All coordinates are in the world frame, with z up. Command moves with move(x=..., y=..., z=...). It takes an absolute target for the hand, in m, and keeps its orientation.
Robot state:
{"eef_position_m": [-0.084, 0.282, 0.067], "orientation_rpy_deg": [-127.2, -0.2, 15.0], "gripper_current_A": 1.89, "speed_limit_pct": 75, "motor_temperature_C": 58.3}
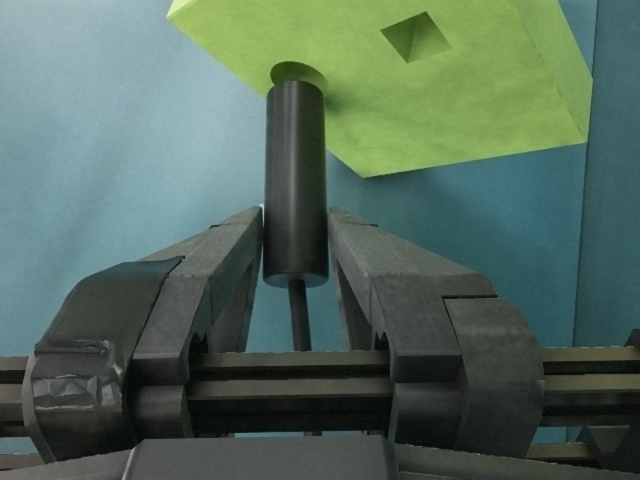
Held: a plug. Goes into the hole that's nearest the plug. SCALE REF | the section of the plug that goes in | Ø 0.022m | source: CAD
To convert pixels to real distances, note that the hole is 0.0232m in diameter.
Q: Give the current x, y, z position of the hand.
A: [-0.084, 0.282, 0.067]
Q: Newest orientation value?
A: [-127.2, -0.2, 15.0]
